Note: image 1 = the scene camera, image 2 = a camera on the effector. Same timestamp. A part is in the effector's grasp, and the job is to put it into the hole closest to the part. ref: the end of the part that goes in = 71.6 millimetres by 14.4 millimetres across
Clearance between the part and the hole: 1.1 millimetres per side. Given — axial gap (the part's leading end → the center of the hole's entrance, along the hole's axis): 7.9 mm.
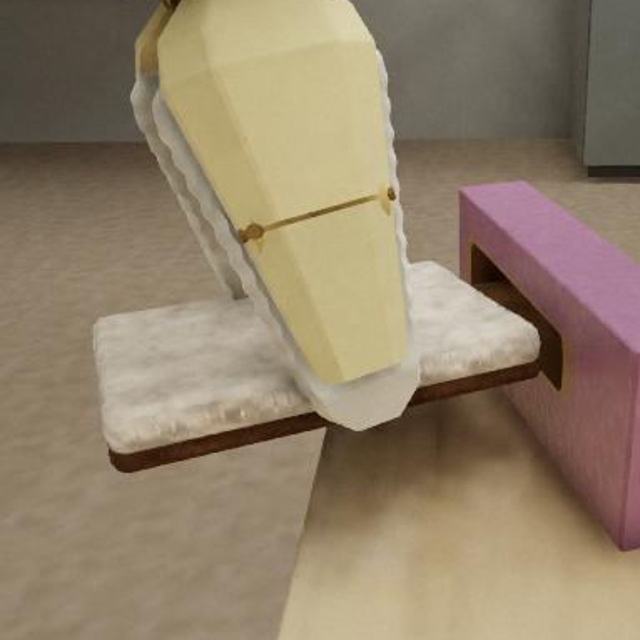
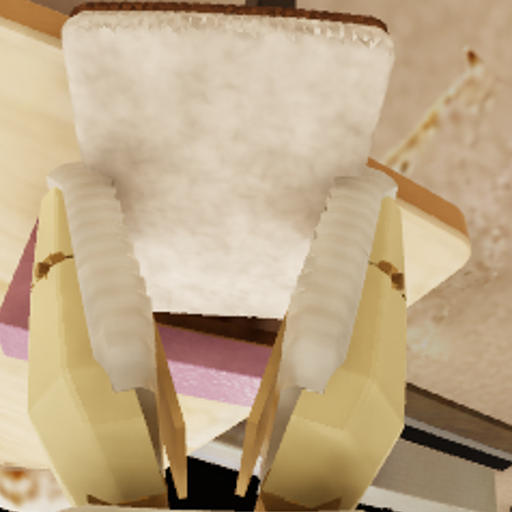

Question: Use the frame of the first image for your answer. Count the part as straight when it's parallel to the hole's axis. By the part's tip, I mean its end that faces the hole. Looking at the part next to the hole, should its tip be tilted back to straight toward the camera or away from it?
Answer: Its tip should be tilted back toward the camera.

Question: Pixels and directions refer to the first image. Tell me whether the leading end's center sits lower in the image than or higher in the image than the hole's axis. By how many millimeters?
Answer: 0 mm

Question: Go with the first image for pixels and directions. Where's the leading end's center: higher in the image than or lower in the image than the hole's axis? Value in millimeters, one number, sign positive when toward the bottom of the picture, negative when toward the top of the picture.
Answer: 0

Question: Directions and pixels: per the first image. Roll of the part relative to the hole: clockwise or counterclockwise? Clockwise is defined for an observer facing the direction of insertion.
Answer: counterclockwise

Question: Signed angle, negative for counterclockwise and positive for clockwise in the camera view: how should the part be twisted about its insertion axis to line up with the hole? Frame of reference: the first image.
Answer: 6°

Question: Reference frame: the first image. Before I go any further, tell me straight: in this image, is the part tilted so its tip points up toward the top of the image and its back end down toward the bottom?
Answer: Yes

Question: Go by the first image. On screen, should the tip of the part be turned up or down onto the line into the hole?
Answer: down
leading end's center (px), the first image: [485, 311]
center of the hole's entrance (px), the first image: [510, 307]
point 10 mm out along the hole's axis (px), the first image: [478, 312]
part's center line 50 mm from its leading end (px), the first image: [318, 344]
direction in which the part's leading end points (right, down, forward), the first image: [0.92, -0.17, 0.35]
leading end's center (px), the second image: [215, 301]
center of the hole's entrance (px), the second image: [211, 313]
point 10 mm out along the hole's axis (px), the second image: [216, 298]
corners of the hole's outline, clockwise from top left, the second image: [114, 274], [313, 314], [312, 353], [103, 312]
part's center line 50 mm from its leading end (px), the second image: [220, 197]
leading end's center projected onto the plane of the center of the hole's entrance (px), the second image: [211, 314]
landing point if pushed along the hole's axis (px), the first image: [510, 307]
